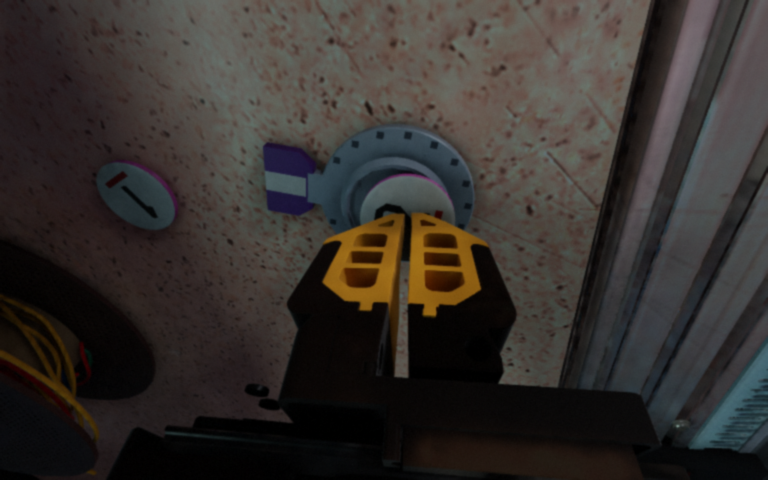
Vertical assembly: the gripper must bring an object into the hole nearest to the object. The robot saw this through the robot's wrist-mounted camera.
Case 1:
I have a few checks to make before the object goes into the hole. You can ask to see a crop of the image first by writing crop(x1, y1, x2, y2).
crop(280, 80, 500, 300)
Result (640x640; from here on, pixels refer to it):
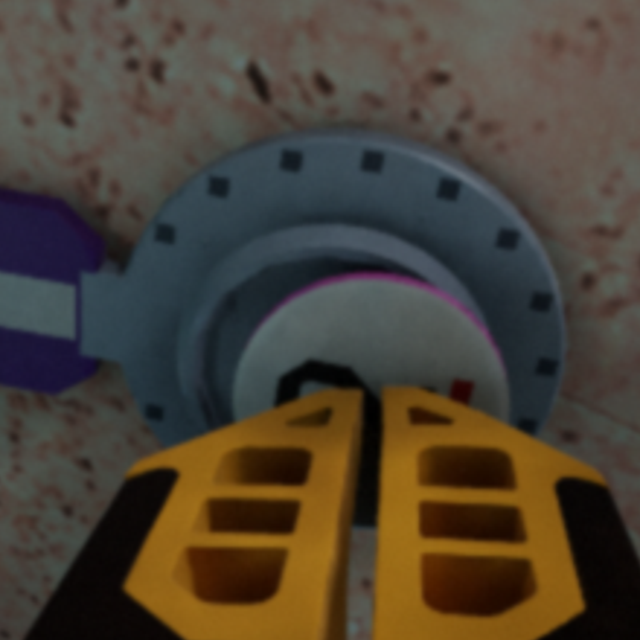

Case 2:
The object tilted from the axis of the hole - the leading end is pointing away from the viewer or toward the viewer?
away

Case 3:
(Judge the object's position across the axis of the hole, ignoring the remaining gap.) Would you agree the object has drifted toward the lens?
Yes

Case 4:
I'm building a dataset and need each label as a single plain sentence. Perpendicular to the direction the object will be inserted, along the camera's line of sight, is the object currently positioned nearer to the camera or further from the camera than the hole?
It is positioned nearer to the camera.

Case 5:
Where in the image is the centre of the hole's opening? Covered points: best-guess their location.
(330, 386)

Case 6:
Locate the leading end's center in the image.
(370, 401)

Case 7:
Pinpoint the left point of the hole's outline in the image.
(195, 366)

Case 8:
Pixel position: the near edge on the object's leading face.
(391, 272)

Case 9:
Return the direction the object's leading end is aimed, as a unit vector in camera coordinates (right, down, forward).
[0.11, -0.50, 0.86]

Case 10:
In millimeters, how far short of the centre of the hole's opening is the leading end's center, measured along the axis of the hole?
7 mm

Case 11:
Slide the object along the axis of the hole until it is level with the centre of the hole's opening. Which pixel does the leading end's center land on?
(373, 377)
